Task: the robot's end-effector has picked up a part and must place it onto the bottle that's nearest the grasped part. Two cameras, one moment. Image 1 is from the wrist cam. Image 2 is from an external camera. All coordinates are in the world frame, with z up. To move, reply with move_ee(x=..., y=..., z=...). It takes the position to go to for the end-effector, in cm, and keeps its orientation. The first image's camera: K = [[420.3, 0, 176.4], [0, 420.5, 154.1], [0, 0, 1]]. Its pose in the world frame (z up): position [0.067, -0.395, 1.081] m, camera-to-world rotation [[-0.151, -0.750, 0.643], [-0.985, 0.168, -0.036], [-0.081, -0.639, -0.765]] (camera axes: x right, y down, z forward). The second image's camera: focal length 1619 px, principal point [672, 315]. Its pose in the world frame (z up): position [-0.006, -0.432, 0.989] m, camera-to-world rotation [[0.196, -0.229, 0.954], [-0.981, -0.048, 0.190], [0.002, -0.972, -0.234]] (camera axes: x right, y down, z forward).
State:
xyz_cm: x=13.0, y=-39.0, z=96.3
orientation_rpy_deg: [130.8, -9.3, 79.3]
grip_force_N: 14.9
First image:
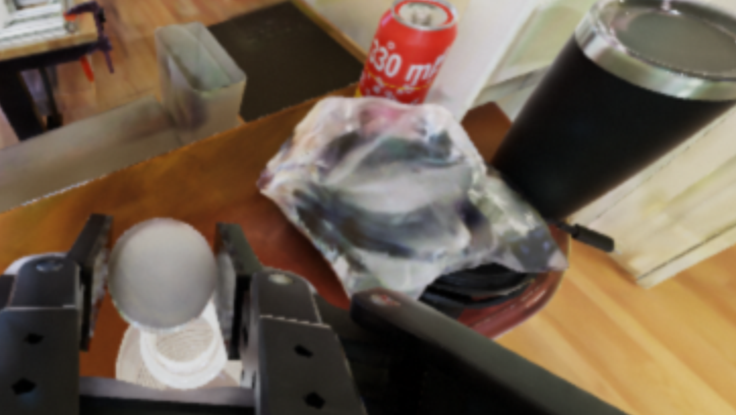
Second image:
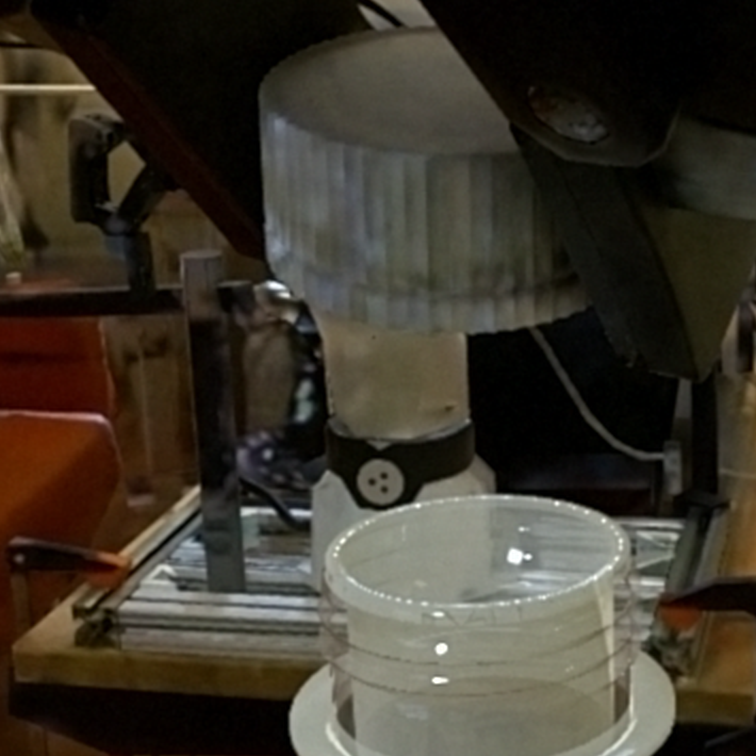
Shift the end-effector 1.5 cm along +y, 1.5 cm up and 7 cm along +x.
move_ee(x=20.0, y=-37.5, z=97.8)
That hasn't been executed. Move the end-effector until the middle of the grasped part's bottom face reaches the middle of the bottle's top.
move_ee(x=12.4, y=-39.3, z=93.9)
